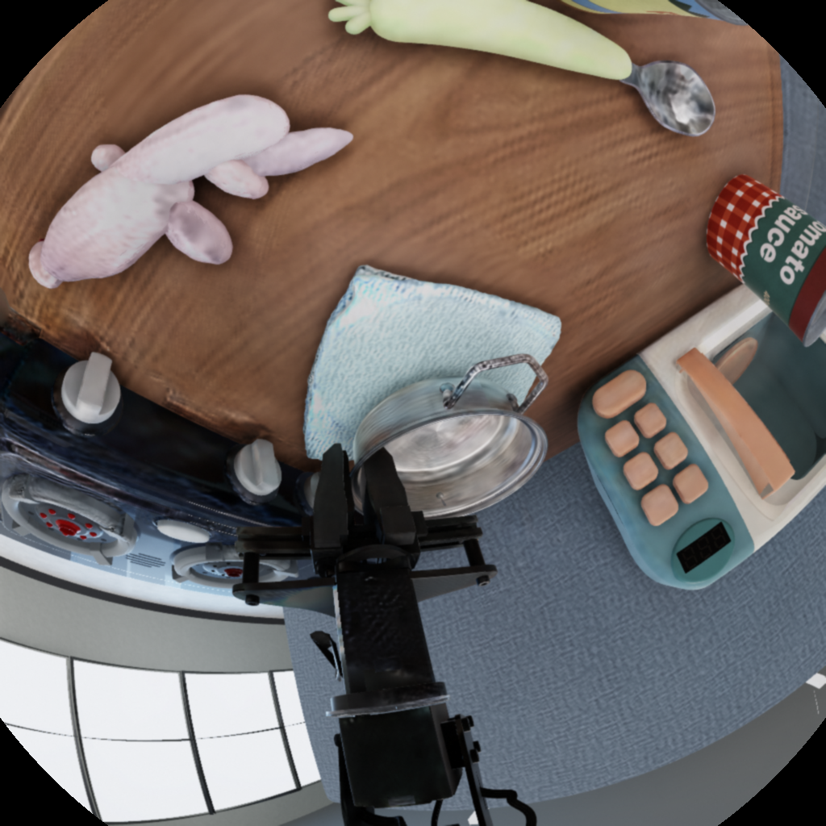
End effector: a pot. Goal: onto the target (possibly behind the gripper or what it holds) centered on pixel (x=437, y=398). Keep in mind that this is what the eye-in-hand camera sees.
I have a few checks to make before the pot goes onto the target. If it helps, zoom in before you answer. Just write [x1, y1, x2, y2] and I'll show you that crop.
[210, 160, 610, 560]
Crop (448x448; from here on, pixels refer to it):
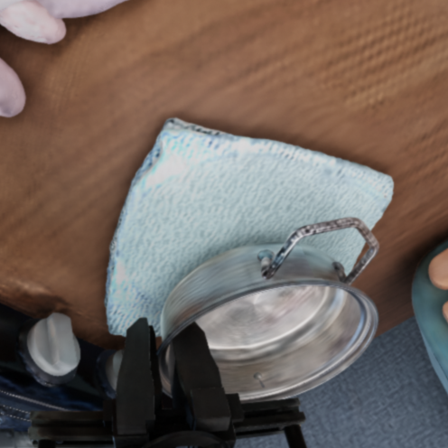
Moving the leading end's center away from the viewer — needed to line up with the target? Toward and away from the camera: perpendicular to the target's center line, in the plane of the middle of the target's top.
No
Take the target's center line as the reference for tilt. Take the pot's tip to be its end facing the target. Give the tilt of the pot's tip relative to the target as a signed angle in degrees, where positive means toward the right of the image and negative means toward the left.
+3°
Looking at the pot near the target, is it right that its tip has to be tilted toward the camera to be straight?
Yes
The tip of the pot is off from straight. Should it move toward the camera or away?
toward
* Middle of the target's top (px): (254, 267)
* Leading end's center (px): (253, 303)
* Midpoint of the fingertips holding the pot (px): (161, 338)
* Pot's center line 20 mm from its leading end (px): (263, 337)
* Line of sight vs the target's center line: 52°
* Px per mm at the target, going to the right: 2.2
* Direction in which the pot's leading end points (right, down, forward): [-0.19, -0.75, 0.63]
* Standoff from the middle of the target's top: 7.5 mm
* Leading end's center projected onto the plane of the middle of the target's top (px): (249, 291)
